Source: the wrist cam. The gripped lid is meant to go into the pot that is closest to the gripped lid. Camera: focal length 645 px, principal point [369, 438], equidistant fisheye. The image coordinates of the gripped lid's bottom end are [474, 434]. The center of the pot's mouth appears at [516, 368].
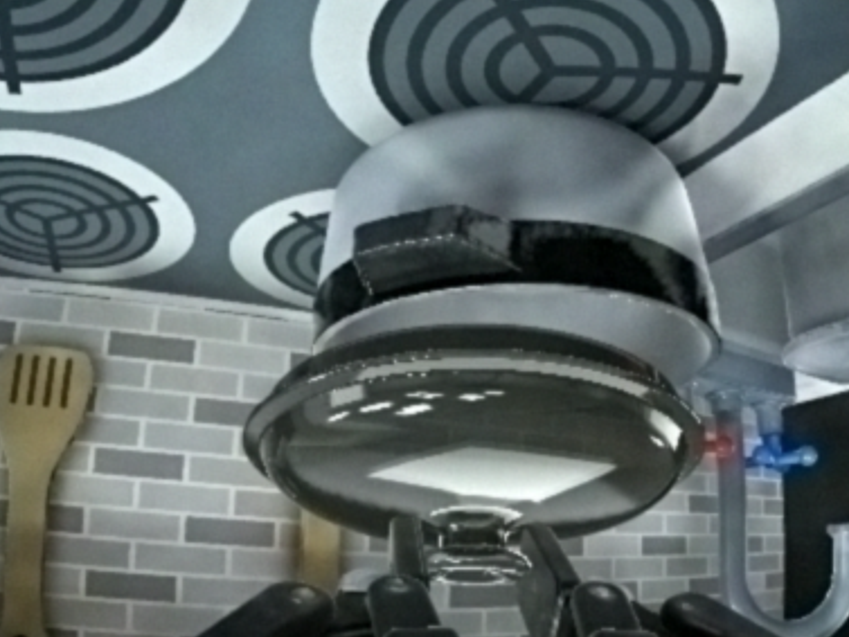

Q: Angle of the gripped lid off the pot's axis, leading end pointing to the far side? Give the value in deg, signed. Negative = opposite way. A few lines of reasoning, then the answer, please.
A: If it were straight, the gripped lid would be seen about 79° from end-on
It's seen about 67° from end-on
Its back end leans 79 - 67 = 12° to the near side, so its leading end points to the far side
Answer: +12
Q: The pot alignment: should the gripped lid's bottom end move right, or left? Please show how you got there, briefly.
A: Leading end at [474, 434], pot at [516, 368]
Gap along the axis ≈ 23.4 mm
Pushed straight in, it lands at [473, 352]
Its miss has a component of 42.2 px left
Scale that way ≈ 3.4 px/mm
Offset = 42.2 / 3.4 = 12.4 mm
Answer: right
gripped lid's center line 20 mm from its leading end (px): [473, 504]
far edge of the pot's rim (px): [512, 412]
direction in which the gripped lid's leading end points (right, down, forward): [0.06, -0.92, 0.38]
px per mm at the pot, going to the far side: 1.0
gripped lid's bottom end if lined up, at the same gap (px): [517, 444]
